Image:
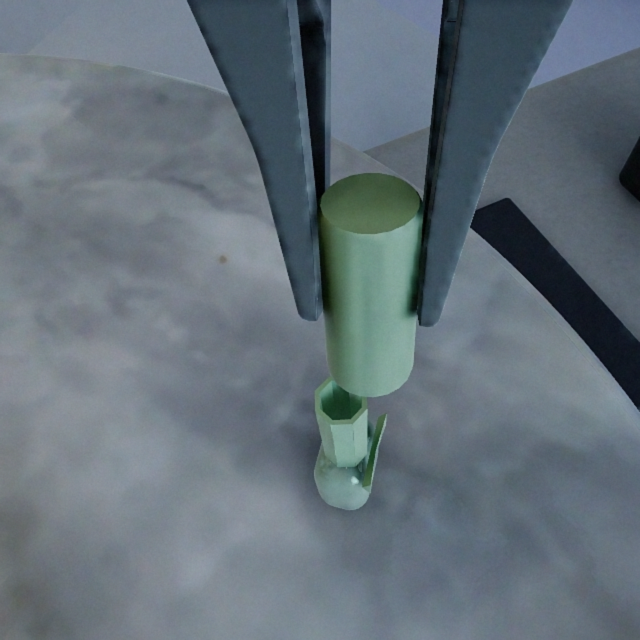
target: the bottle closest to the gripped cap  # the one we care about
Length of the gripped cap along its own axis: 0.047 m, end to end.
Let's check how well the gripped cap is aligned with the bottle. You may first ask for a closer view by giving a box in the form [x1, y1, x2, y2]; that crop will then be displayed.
[300, 170, 610, 480]
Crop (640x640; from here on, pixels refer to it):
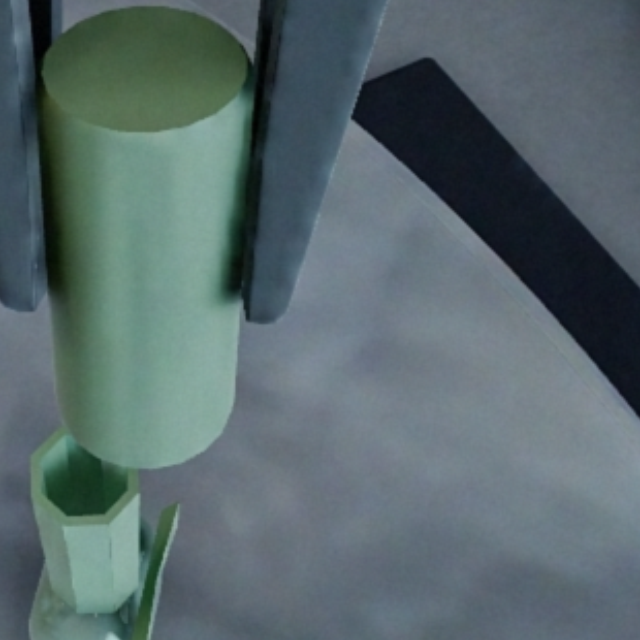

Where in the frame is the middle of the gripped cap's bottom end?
(143, 394)

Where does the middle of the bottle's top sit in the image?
(84, 473)

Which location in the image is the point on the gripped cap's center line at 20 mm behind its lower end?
(143, 280)

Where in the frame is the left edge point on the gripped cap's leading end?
(55, 398)

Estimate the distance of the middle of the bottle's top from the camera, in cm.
15.3 cm

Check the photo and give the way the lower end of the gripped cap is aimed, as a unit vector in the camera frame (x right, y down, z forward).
[0.07, 0.65, 0.76]

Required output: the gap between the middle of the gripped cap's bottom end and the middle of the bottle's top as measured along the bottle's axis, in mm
27

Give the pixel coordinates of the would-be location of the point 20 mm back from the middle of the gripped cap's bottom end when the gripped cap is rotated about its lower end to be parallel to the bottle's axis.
(144, 305)

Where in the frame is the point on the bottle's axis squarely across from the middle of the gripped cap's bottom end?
(74, 384)

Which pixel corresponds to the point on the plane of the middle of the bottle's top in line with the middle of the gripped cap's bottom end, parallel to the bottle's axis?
(143, 482)

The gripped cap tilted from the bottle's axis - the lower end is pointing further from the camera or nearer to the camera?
Nearer

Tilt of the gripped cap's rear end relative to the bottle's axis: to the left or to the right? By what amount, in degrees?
0°

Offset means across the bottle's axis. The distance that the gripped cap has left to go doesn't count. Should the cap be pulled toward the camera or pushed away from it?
pushed

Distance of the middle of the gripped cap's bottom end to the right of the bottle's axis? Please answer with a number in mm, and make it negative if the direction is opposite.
8
